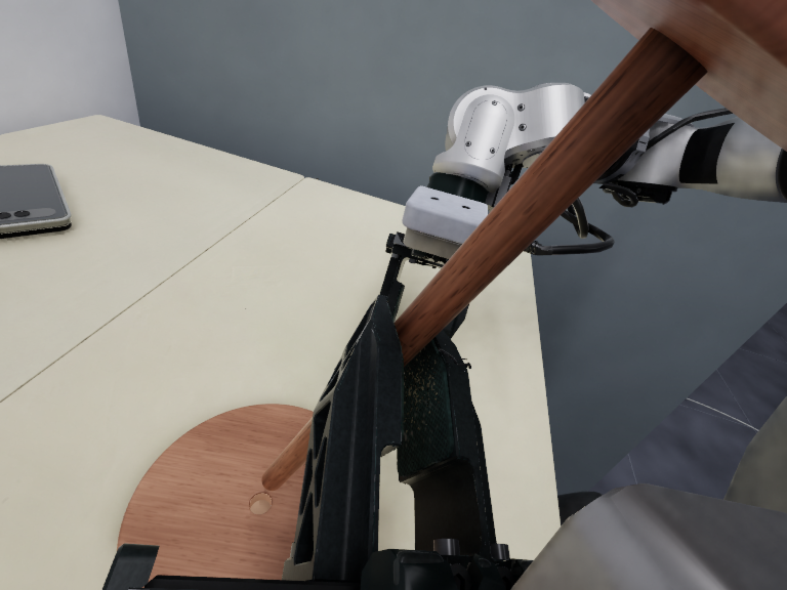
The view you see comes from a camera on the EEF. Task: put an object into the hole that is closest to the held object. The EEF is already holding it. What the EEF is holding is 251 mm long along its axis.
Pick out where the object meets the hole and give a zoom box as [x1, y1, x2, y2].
[200, 410, 330, 540]
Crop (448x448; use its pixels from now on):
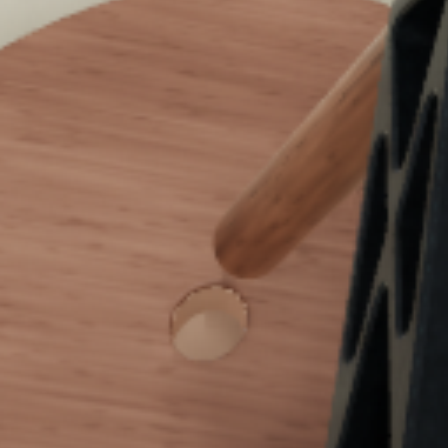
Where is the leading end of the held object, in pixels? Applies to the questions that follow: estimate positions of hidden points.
[249, 240]
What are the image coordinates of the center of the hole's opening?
[209, 321]
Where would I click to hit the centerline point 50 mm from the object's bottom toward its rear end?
[353, 131]
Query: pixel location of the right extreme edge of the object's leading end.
[286, 238]
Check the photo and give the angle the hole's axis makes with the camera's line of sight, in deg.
24°
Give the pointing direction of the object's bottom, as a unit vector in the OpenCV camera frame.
[-0.48, 0.60, 0.64]
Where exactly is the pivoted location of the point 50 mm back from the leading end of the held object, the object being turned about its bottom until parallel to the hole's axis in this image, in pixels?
[256, 62]
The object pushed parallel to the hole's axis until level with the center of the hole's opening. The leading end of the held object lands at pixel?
[246, 334]
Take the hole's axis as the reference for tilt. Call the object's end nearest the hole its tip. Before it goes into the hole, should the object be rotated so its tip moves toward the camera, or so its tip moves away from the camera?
It should be rotated so its tip moves toward the camera.
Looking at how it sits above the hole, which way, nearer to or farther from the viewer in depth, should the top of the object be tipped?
Away from the viewer
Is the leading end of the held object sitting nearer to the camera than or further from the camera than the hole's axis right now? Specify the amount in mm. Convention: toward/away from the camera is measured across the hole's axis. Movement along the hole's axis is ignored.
Nearer, 3 mm
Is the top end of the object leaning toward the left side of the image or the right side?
Right side
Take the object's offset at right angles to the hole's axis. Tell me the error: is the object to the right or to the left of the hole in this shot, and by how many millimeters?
To the right, 6 millimeters
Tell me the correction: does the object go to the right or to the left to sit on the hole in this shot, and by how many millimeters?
To the left, 6 millimeters
